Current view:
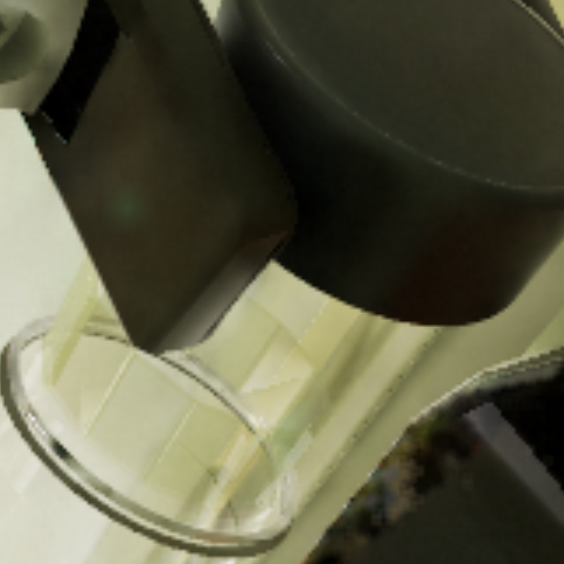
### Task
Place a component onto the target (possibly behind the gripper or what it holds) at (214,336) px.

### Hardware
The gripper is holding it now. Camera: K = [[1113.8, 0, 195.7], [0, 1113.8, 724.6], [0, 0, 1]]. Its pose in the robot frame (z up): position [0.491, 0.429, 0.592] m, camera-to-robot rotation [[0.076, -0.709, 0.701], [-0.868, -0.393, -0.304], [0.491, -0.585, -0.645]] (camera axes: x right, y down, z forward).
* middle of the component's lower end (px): (360, 191)
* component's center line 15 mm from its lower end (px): (439, 50)
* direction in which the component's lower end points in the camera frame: [-0.36, 0.47, 0.81]
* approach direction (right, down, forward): [-0.49, 0.59, 0.65]
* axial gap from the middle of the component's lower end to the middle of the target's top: 22.3 mm
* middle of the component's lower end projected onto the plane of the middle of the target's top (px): (246, 366)

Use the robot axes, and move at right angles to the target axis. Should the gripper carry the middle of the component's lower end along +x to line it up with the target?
yes

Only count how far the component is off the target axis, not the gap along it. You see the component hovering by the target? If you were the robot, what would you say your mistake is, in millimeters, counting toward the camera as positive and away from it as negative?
+1.7 mm

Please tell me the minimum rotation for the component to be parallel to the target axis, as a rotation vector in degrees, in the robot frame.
[7, 12, 0]

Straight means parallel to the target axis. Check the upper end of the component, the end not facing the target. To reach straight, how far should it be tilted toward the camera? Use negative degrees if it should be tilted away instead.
-13.3°

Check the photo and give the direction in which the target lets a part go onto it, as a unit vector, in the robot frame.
[0.00, 0.00, -1.00]

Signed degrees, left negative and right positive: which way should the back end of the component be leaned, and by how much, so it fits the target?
+4.3°

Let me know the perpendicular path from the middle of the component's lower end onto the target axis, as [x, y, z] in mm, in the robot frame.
[2.6, 4.4, 0.0]
